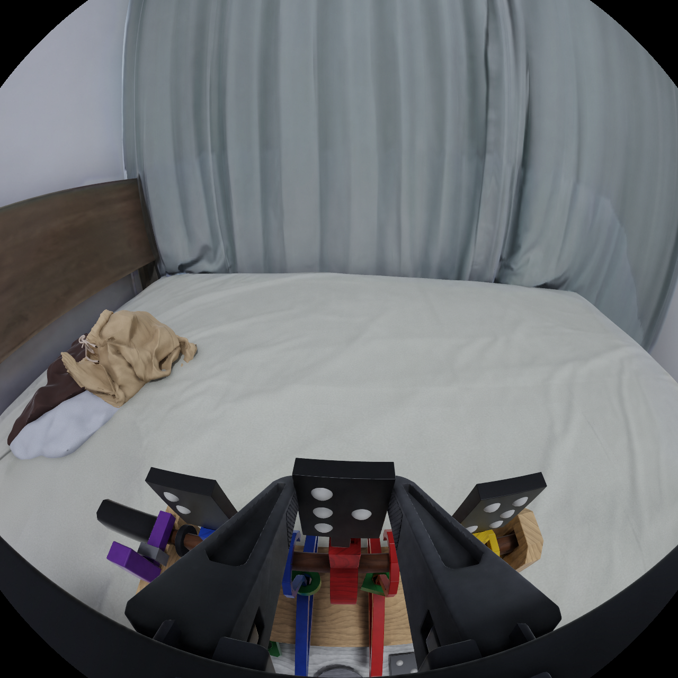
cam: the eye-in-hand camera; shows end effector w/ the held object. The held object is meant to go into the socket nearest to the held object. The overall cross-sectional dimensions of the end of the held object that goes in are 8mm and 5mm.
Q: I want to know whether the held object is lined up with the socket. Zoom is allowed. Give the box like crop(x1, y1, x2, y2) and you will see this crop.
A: crop(280, 480, 380, 580)
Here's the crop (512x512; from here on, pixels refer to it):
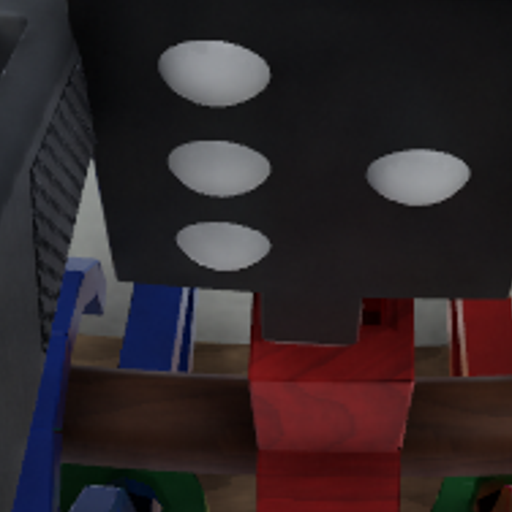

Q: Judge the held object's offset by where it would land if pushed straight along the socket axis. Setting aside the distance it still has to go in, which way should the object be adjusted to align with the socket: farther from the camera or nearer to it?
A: Farther

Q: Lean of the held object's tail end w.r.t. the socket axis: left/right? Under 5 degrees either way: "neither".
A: neither

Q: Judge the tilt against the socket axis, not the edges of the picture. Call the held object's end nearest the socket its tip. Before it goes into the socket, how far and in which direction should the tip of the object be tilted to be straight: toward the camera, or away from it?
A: 4° away from the camera
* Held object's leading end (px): (310, 330)
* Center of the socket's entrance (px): (333, 290)
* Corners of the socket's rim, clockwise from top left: (276, 254), (391, 256), (391, 326), (273, 324)
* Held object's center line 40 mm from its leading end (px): (322, 98)
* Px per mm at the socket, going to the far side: 9.9
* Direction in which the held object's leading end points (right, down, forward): [-0.01, 0.90, 0.44]
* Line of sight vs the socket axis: 21 degrees
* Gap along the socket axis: 1.3 mm
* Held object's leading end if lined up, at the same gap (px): (333, 285)
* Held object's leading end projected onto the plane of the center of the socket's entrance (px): (310, 334)
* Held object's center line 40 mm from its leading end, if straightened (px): (308, 134)
